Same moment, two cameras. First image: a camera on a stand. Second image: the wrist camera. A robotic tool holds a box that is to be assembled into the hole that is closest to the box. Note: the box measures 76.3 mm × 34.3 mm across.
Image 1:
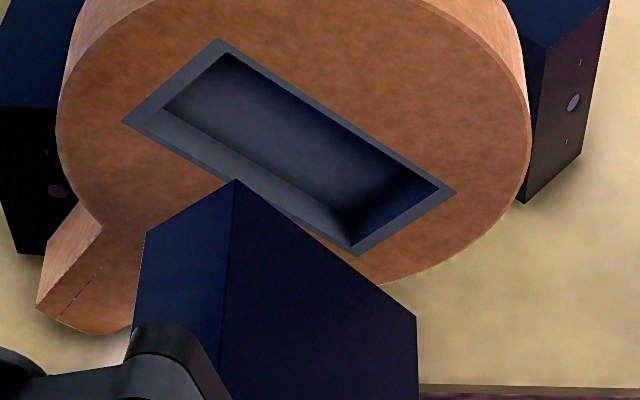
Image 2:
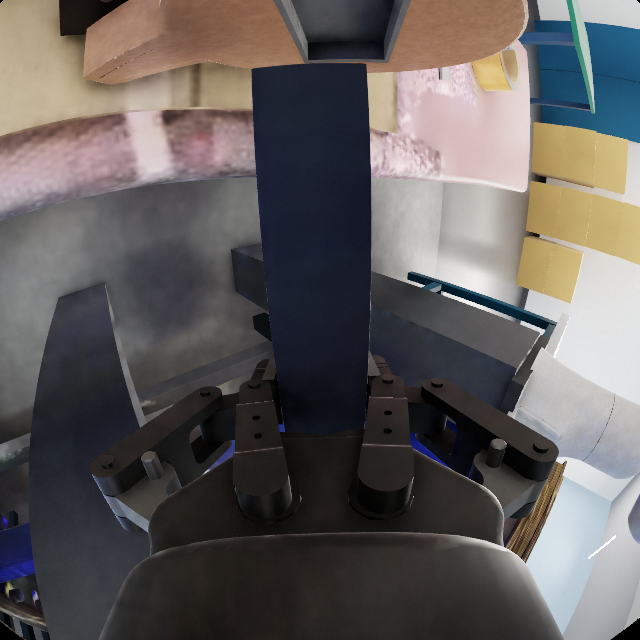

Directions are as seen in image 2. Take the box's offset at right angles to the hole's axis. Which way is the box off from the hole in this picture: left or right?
left

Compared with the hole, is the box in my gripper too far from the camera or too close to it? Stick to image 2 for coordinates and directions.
It's too far from the camera.

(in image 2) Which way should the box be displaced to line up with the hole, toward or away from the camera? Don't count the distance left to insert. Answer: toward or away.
toward

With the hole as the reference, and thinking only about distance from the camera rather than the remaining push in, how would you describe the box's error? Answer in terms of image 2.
Further from the camera than the target

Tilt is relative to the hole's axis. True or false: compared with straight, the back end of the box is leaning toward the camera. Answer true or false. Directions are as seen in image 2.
true
